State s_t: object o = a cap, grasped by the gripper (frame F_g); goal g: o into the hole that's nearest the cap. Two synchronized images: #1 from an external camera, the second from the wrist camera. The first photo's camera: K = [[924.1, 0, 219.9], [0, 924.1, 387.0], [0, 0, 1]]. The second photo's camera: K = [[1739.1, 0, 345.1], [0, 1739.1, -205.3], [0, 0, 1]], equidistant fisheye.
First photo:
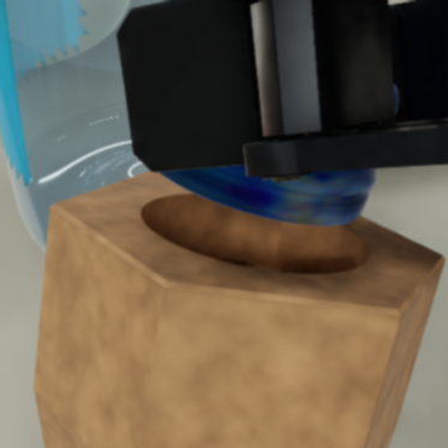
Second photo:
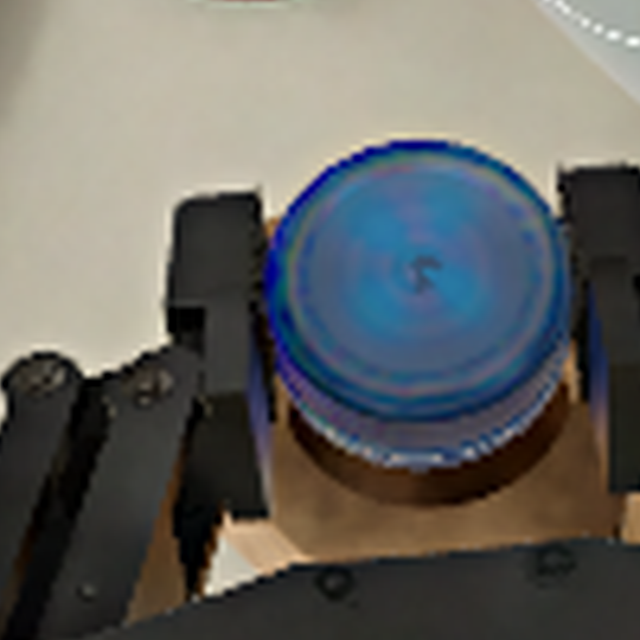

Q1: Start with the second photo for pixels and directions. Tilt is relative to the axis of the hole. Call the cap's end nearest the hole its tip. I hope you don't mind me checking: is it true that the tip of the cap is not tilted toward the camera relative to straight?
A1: Yes
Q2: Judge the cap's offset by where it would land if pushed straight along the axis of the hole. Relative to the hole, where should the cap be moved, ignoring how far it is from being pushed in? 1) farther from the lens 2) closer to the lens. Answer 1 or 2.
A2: 2
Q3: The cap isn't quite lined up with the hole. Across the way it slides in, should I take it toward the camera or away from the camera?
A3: toward
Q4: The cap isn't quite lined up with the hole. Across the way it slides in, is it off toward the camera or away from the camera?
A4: away
